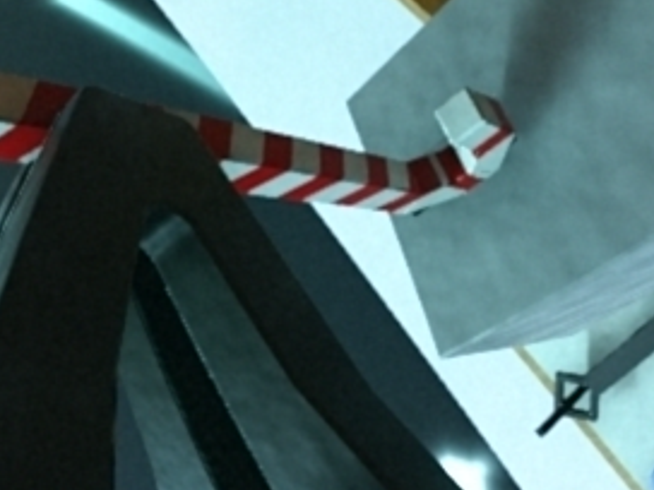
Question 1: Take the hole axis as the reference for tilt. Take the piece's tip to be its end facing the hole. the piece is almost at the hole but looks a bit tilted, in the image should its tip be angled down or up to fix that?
its tip should be angled up.
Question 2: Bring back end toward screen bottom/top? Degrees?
Toward screen bottom, 4°
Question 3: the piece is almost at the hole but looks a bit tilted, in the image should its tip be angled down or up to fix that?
its tip should be angled up.
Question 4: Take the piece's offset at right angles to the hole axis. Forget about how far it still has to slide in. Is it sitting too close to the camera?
Yes
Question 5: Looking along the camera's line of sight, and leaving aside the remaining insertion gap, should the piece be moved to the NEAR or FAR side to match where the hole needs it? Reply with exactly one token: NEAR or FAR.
FAR
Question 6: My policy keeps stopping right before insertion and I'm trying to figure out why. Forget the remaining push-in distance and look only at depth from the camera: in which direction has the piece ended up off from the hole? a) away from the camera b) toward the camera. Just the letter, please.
b
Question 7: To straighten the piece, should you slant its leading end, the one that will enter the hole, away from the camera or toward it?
toward
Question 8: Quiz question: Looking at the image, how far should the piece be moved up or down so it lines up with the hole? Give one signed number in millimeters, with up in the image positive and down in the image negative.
+1 mm
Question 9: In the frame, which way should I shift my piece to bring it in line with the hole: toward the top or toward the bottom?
top
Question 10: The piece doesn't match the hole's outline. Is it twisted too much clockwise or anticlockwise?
anticlockwise
